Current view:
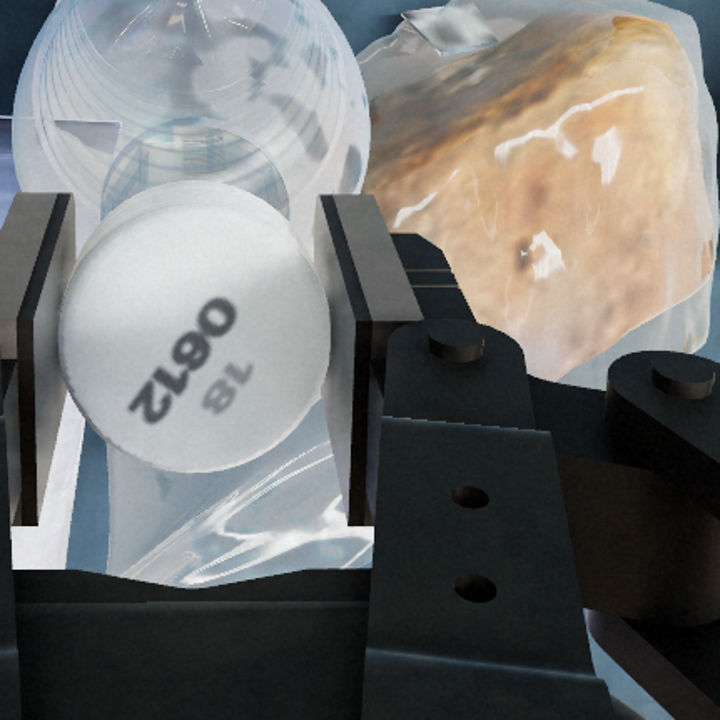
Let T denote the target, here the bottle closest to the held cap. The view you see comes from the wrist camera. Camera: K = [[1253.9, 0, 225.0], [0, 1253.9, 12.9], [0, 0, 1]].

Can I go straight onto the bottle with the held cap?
No. Swing the held cap's back end 12 degrees away from the camera, pivoting on its leading end. Move the held cap 3.4 mm towards the camera. Then push it straight on.
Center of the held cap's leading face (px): (194, 301)
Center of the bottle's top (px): (196, 255)
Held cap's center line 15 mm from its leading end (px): (194, 339)
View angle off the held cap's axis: 16 degrees
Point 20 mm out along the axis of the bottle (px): (199, 333)
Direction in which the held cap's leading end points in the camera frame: [-0.03, -0.05, 1.00]
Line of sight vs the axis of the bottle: 25 degrees
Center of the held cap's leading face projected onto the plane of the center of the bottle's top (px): (193, 280)
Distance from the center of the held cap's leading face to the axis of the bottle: 3.4 mm
